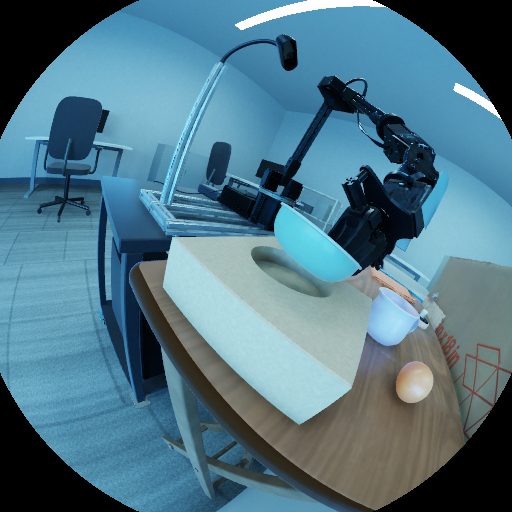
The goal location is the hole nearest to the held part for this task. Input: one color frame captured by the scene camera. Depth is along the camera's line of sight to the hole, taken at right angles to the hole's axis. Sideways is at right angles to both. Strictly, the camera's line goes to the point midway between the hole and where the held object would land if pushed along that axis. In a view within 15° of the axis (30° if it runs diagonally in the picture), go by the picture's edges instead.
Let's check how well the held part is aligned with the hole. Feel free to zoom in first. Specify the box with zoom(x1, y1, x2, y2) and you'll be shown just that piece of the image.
zoom(220, 190, 380, 350)
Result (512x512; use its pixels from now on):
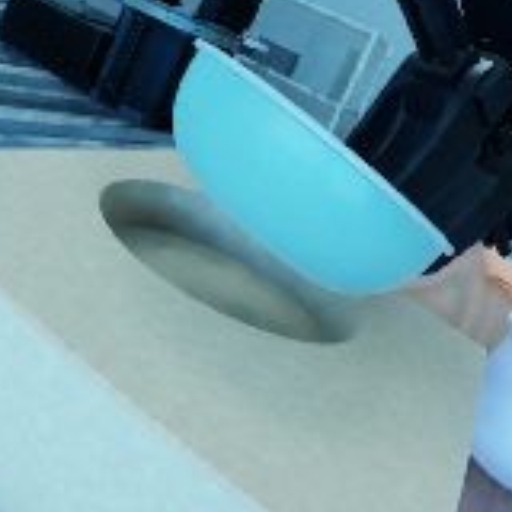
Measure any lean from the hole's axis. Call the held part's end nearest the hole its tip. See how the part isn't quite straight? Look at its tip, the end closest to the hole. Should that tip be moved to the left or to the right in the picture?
Right
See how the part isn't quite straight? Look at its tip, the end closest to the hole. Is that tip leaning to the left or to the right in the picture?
Left
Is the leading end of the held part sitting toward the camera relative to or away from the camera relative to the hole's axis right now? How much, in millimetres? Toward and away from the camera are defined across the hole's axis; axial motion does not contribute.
Can't tell exactly from this view: somewhere between 11 mm toward and 1 mm toward. A closer look or another angle would help.
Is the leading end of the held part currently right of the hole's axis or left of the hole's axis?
Right
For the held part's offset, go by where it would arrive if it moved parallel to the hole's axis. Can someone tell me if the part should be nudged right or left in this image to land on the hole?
It should be nudged left.
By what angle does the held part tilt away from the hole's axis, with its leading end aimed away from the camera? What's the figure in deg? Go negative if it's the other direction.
-8
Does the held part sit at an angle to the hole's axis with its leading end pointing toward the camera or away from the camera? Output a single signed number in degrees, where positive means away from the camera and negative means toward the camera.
-8
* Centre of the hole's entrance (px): x=236, y=251
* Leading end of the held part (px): x=259, y=226
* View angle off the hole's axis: 71 deg
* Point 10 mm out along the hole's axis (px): x=256, y=214
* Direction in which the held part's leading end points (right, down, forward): [-0.59, 0.76, 0.26]
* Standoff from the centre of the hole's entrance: 9 mm
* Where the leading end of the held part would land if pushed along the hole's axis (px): x=242, y=259
